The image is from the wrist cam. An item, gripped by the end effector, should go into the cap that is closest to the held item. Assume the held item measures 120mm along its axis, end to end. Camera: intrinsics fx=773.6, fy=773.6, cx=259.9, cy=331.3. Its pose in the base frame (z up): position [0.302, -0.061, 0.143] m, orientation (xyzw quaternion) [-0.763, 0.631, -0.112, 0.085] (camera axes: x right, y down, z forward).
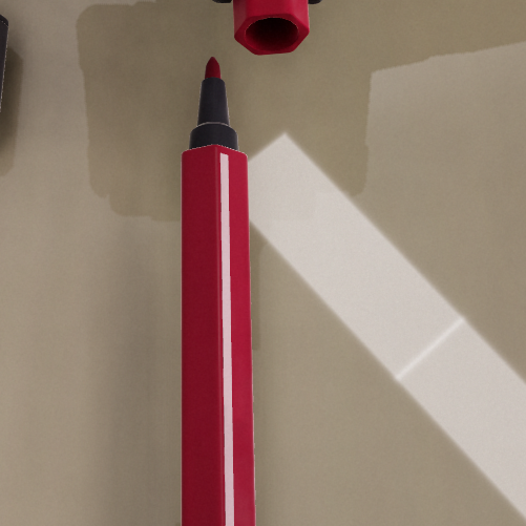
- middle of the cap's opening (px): (271,35)
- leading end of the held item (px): (212,56)
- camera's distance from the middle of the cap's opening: 12.7 cm
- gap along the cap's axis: 1.4 mm
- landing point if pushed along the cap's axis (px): (212,48)
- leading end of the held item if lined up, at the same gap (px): (272,43)

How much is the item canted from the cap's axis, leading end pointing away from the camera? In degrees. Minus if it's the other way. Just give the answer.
-1

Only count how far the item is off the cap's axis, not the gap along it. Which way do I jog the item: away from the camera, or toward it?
toward

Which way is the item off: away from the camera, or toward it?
away

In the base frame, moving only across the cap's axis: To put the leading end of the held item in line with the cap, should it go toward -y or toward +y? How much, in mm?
-y, 8.9 mm

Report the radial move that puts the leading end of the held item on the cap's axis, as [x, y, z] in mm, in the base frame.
[1.9, -8.9, 3.5]

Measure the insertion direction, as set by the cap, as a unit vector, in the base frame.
[0.98, 0.22, 0.03]

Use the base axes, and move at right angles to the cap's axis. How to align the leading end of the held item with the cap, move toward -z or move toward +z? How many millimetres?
+z, 3.5 mm

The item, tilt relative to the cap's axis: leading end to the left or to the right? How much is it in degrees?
right, 1°
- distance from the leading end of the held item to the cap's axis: 9.7 mm
